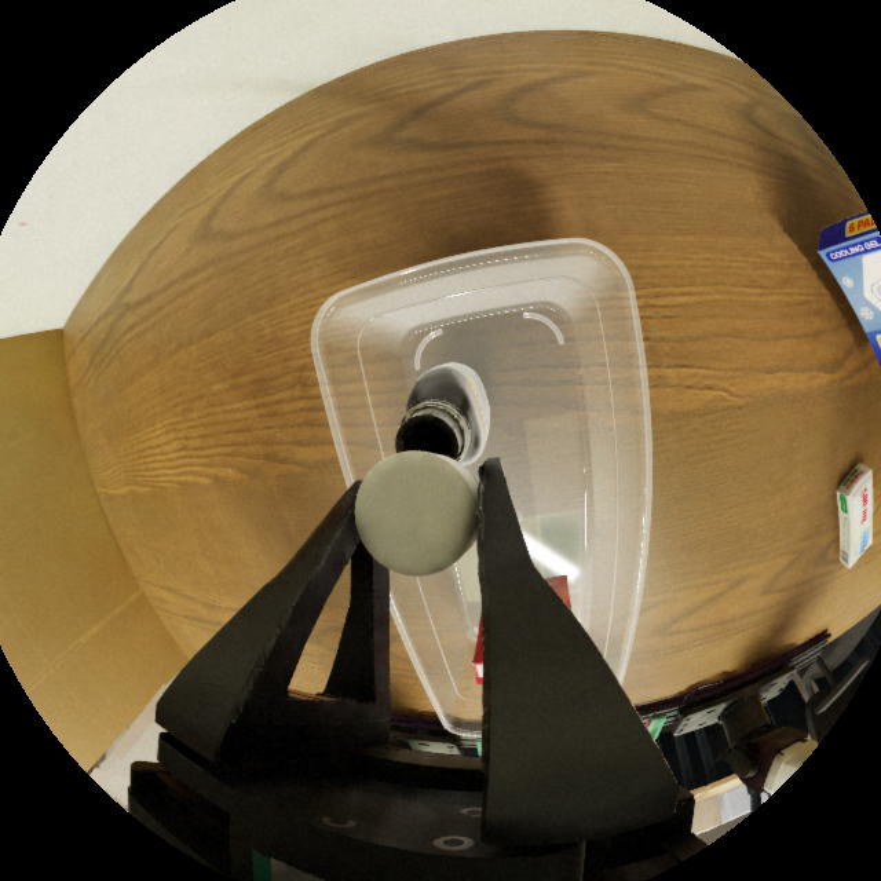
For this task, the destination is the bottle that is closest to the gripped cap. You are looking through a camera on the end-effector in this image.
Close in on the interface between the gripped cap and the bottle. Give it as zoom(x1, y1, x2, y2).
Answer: zoom(300, 380, 520, 600)
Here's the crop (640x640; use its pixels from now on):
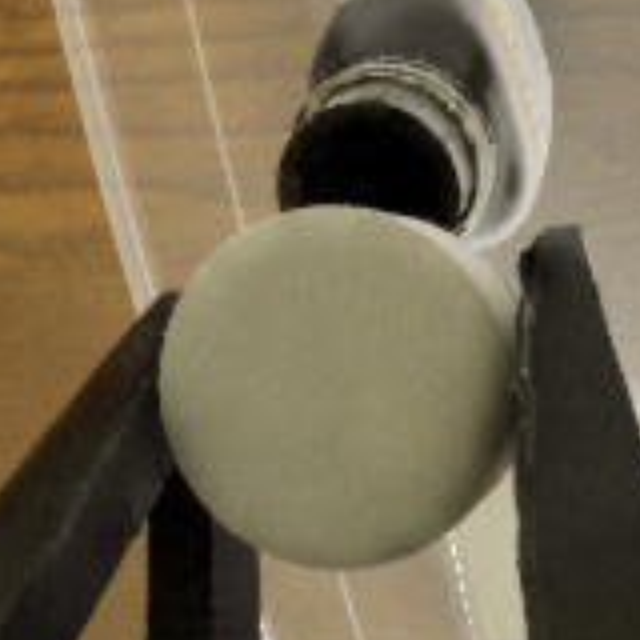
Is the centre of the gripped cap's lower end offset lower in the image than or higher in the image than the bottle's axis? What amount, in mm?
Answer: Lower, 5 mm
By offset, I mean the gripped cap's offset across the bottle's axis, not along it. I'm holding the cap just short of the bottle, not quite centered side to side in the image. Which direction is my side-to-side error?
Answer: Rightward.
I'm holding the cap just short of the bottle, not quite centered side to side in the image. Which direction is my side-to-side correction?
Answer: Leftward.
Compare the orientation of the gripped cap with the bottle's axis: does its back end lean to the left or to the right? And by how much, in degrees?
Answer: Left, 3 deg
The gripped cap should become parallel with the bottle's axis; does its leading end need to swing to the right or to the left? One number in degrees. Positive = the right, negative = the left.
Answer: -3
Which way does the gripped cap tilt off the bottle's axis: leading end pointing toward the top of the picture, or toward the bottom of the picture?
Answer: Down
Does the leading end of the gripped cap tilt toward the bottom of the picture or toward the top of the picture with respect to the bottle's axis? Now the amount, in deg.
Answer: Down, 23 deg
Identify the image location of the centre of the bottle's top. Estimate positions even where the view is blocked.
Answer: (365, 195)
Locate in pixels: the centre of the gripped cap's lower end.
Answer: (375, 376)
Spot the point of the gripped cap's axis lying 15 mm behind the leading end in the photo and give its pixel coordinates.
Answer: (323, 391)
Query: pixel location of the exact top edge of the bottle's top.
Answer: (364, 100)
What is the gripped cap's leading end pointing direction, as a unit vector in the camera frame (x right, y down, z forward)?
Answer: [0.23, 0.12, 0.97]
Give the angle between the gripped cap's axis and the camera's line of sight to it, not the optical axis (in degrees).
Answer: 16 deg
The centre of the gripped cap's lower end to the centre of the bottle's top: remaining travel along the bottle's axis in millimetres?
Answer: 39 mm
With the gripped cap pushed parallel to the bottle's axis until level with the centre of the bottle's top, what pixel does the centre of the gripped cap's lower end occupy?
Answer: (443, 235)
